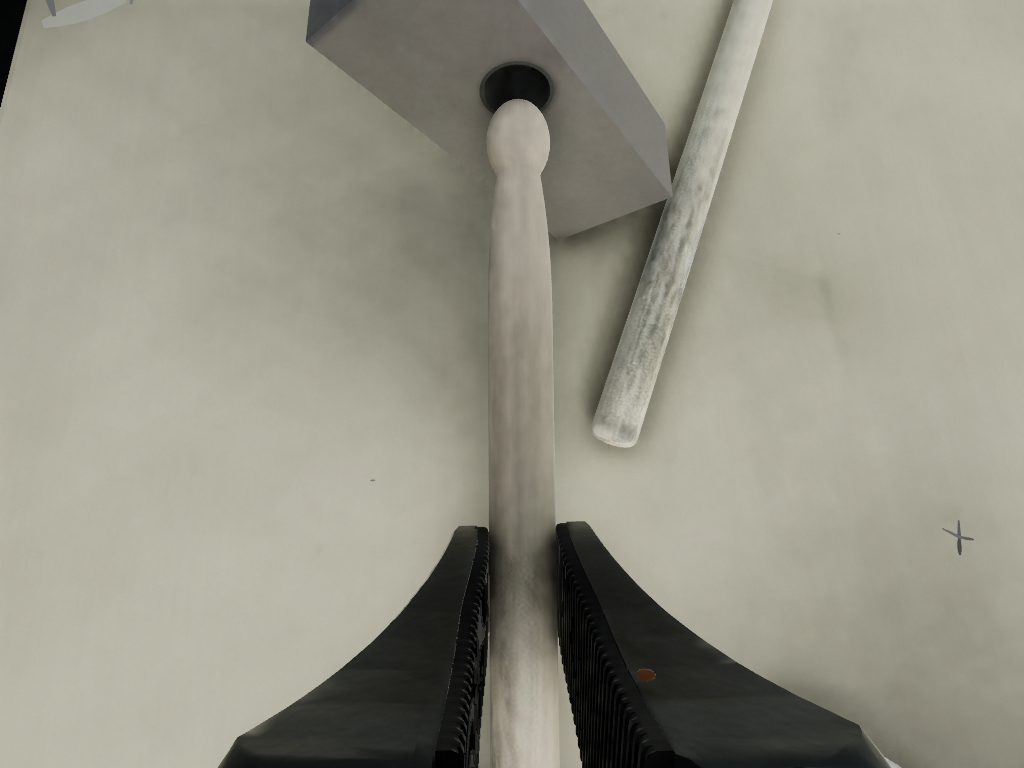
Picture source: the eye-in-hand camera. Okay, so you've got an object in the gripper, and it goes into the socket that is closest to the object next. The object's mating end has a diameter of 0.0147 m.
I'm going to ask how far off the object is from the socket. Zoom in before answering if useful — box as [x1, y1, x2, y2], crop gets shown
[330, 30, 630, 330]
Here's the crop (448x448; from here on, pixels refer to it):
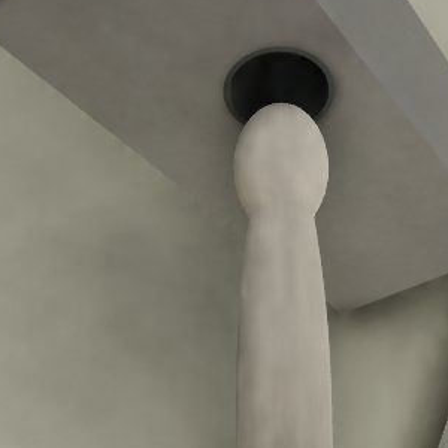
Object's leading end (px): (280, 109)
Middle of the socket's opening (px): (278, 93)
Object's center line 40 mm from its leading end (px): (283, 360)
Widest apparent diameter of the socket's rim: 100 px
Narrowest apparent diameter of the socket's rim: 78 px
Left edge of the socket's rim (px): (229, 94)
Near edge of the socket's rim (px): (277, 51)
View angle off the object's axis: 57.7 degrees
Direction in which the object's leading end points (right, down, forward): [-0.01, -1.00, 0.09]
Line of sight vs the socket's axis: 46.2 degrees
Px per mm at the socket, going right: 6.4
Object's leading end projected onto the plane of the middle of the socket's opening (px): (279, 95)

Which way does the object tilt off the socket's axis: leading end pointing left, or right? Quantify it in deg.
Right, 0.6 degrees

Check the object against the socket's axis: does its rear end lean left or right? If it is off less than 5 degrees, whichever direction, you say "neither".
neither

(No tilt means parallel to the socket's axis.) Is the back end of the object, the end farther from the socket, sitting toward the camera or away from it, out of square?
Away from it

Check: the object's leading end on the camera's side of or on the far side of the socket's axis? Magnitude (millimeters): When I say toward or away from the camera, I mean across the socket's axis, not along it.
Far side, 0.4 mm
